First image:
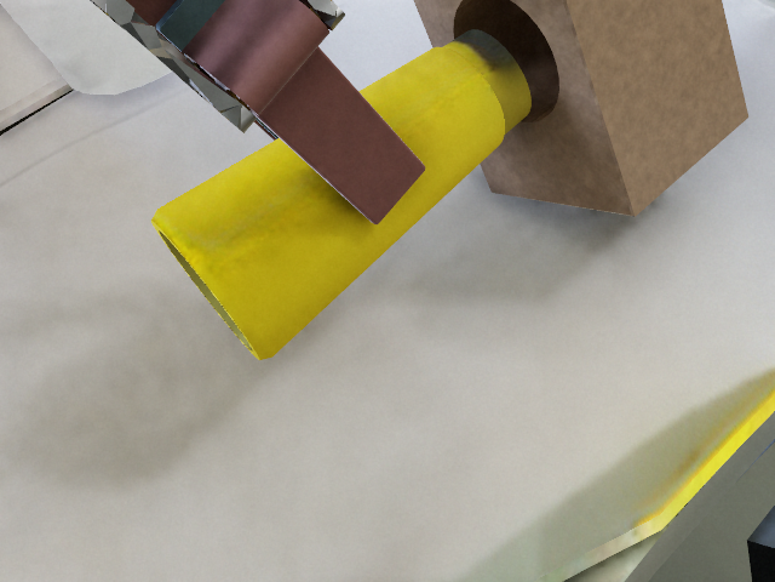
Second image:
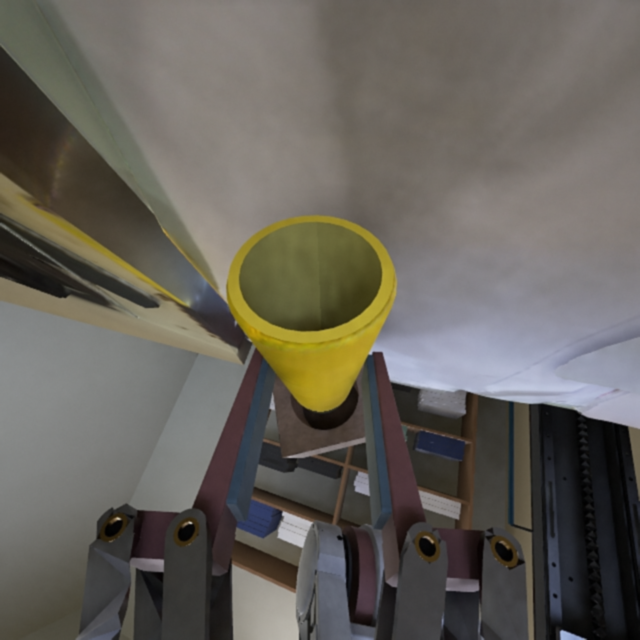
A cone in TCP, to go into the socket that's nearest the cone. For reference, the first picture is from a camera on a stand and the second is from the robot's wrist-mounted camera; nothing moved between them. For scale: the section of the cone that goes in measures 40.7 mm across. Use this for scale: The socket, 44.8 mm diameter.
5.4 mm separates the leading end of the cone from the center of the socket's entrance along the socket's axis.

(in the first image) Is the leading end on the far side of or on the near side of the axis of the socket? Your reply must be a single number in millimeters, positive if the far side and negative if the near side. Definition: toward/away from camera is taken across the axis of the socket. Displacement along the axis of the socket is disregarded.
1

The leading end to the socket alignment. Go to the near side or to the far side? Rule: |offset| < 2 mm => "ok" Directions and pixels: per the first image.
ok

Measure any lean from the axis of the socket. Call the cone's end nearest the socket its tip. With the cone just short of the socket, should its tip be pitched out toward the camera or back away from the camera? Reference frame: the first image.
Back away from the camera

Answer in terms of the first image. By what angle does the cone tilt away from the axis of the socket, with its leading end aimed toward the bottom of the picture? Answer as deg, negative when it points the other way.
-1

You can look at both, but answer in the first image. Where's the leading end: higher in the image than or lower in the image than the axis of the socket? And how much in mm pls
Lower, 2 mm

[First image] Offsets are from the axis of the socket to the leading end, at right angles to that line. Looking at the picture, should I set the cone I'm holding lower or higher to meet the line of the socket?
higher
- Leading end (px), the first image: (495, 75)
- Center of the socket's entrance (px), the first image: (504, 59)
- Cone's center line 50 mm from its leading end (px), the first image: (372, 166)
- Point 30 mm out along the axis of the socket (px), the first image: (436, 107)
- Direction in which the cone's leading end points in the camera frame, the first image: [0.77, -0.61, 0.21]
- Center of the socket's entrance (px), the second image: (323, 393)
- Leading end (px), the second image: (321, 387)
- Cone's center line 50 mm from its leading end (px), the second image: (318, 355)
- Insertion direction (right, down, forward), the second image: [0.15, 0.43, 0.89]
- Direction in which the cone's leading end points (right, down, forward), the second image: [0.04, 0.52, 0.85]
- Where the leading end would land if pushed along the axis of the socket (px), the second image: (322, 389)
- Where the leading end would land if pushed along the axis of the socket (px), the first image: (507, 66)

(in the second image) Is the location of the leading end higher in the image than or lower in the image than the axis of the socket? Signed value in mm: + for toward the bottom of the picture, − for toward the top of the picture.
-2
